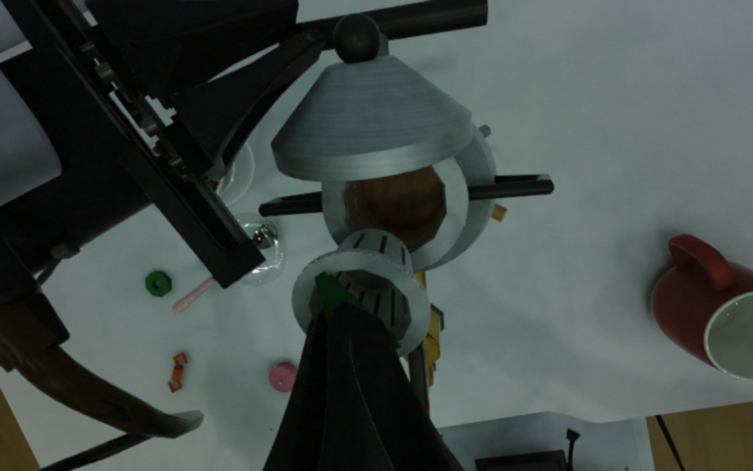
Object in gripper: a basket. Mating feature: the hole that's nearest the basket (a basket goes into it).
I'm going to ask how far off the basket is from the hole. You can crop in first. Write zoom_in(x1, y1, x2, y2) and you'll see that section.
zoom_in(230, 60, 540, 370)
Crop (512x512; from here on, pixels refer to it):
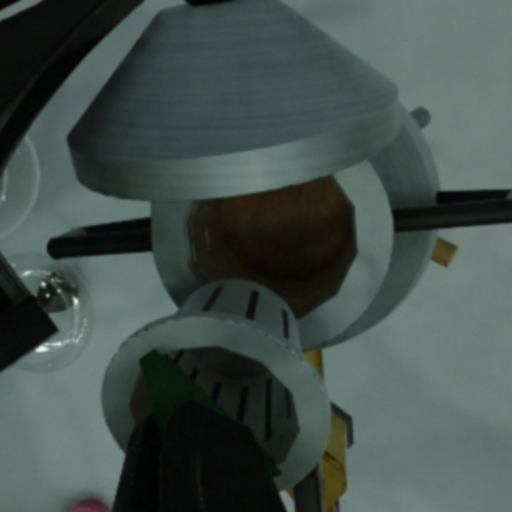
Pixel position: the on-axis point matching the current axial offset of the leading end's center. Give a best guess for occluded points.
(266, 239)
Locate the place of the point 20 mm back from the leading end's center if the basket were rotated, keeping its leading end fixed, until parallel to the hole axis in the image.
(224, 354)
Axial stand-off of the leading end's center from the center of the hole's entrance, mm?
Can't tell exactly when looking along the axis: roughly 0 to 15 mm. A side view would help.
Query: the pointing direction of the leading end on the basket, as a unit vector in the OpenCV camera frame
[0.15, -0.48, 0.86]
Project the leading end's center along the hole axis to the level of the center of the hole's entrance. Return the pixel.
(240, 327)
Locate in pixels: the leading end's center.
(237, 332)
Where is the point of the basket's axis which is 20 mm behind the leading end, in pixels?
(225, 374)
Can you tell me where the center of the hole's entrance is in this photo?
(268, 237)
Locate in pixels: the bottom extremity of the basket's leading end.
(240, 381)
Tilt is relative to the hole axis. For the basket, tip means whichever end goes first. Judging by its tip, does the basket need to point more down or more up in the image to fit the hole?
down
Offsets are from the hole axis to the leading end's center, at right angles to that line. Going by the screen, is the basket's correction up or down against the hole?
The correction is up on the screen.
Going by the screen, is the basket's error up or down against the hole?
The error is down on the screen.
